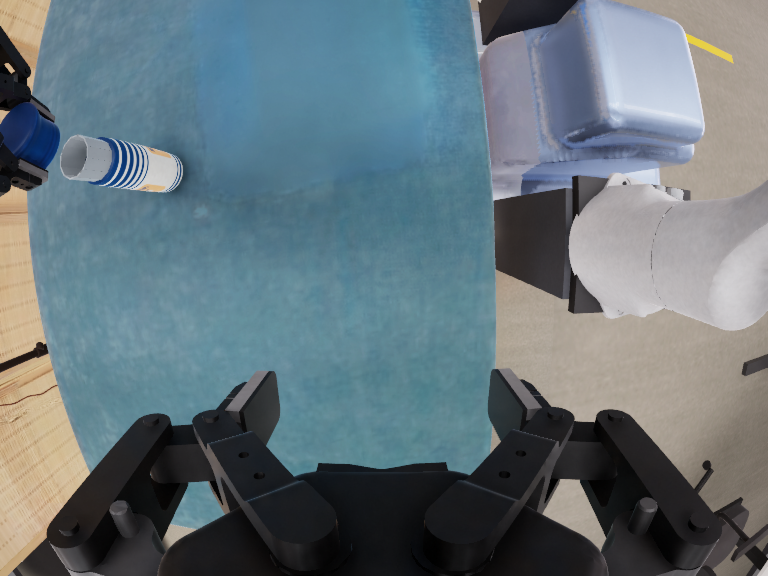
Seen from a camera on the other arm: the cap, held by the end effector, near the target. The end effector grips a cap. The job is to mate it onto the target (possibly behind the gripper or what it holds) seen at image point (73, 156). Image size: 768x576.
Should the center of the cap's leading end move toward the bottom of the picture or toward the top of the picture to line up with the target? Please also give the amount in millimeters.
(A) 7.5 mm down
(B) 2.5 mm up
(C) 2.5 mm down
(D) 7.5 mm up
C
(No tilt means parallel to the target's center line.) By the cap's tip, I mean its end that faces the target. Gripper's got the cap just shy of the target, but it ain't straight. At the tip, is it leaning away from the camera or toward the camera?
Away
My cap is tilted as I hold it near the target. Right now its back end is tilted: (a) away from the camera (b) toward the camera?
b
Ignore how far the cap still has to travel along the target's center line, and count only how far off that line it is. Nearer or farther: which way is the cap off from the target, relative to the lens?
Farther
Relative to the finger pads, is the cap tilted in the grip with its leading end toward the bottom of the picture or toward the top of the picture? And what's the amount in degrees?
up, 2 degrees
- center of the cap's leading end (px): (39, 148)
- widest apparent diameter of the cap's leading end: 58 px
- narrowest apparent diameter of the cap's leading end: 32 px
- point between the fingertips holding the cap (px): (40, 150)
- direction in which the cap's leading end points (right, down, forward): [-0.16, 0.06, 0.98]
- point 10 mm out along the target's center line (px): (65, 155)
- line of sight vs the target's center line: 48 degrees
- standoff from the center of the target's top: 40.6 mm
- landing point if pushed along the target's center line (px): (71, 153)
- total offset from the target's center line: 4.1 mm
